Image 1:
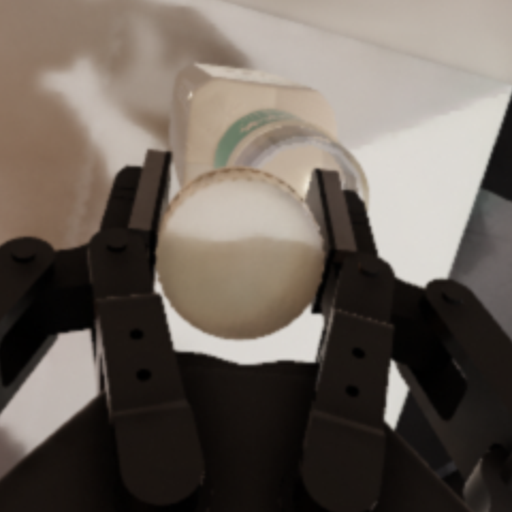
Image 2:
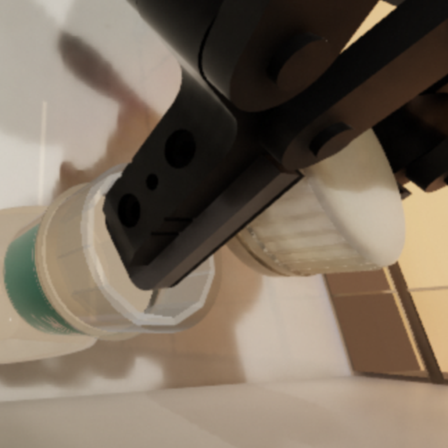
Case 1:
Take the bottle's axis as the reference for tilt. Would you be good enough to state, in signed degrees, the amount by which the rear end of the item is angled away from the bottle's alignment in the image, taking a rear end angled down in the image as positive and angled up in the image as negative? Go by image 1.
-5°

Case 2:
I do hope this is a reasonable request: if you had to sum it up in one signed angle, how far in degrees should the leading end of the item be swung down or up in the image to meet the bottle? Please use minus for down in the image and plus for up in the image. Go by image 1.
+5°

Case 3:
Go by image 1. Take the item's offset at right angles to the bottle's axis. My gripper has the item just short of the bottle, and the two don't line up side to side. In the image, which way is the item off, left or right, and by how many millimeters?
Left, 21 mm

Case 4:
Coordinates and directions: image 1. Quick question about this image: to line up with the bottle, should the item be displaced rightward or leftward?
It should be displaced rightward.

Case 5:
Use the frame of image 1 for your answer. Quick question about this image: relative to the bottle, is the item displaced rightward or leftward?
It's displaced leftward.

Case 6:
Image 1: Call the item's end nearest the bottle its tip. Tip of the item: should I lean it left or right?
Left.

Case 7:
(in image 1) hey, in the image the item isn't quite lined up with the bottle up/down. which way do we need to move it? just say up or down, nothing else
up

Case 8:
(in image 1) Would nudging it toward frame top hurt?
No

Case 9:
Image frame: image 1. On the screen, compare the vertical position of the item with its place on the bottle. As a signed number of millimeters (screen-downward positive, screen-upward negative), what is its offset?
+7 mm
